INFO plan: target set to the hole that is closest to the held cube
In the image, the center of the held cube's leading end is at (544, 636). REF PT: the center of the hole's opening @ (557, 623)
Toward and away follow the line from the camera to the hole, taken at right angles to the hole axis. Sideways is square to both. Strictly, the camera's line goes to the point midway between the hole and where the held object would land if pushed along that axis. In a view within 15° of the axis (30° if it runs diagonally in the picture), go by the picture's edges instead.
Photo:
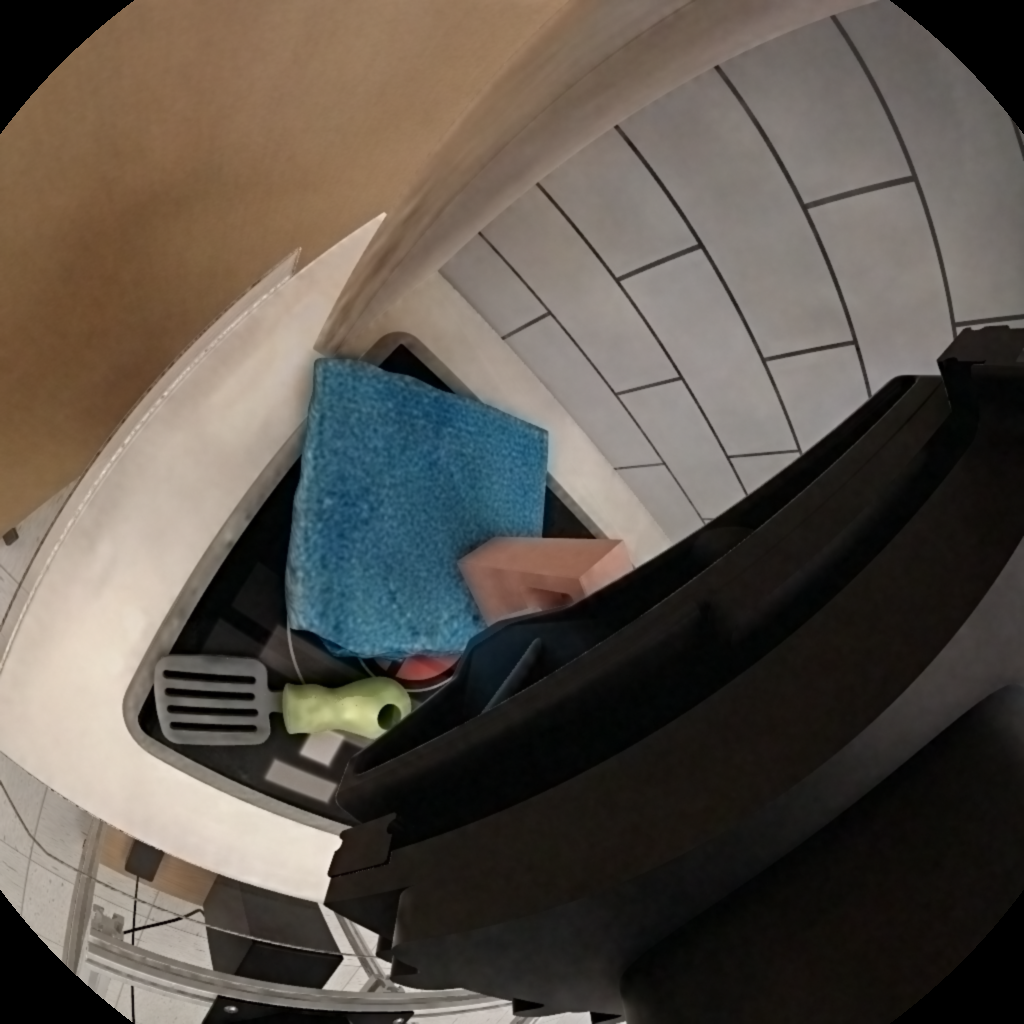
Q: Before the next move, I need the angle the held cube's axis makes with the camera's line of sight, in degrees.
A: 64 degrees
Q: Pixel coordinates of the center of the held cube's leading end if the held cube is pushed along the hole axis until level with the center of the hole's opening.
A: (558, 624)
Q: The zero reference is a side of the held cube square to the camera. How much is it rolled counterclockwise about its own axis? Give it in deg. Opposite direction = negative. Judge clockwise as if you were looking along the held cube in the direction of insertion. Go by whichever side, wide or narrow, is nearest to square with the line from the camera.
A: -21
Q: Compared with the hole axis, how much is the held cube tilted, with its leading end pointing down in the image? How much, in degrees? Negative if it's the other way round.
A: -11
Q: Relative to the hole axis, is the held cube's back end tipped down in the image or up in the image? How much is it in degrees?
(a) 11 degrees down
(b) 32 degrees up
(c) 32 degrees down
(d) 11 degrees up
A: a
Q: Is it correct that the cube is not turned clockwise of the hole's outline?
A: Yes
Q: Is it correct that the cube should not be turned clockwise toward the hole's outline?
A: No
